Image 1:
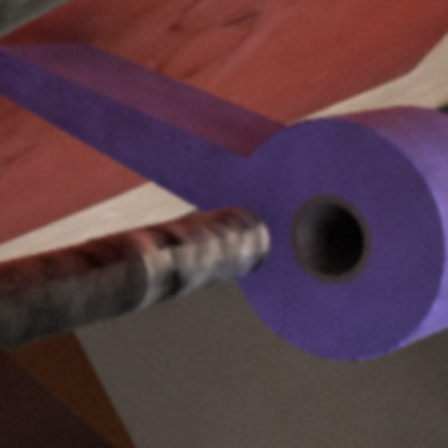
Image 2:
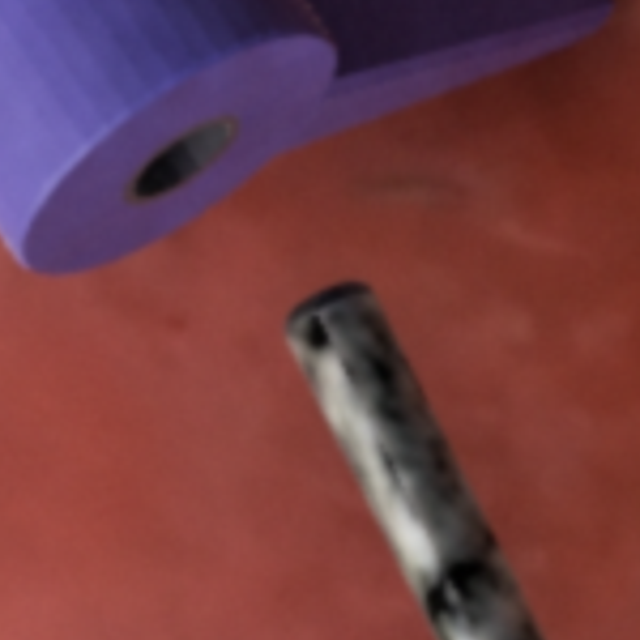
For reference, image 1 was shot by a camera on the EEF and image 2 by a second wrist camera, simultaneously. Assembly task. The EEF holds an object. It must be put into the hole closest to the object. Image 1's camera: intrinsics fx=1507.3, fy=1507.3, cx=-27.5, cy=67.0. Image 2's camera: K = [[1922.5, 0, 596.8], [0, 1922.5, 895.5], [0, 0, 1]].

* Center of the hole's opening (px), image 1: (329, 239)
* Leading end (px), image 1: (241, 239)
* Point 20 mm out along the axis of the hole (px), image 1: (257, 259)
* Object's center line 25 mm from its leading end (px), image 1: (160, 262)
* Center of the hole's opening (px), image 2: (181, 160)
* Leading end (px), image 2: (323, 300)
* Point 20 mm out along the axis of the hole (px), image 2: (311, 349)
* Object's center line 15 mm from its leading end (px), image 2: (396, 448)
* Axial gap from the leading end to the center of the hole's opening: 16.3 mm
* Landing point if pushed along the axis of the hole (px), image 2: (219, 148)
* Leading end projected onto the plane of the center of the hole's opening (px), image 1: (300, 224)

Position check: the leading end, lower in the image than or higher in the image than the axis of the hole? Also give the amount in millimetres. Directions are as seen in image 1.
3.1 mm higher

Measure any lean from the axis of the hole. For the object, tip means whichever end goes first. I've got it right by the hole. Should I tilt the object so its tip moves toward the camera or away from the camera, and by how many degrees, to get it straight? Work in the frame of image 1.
Tip toward the camera, 8.2°

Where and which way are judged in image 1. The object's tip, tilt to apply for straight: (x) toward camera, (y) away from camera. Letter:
x

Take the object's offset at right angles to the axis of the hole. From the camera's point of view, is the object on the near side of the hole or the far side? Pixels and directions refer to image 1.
The far side.

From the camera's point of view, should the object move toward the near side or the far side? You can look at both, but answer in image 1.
Toward the near side.

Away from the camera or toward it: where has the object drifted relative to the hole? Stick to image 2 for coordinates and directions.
Away from it

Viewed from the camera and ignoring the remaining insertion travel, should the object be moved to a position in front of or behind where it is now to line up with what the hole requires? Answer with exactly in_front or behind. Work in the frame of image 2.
in_front
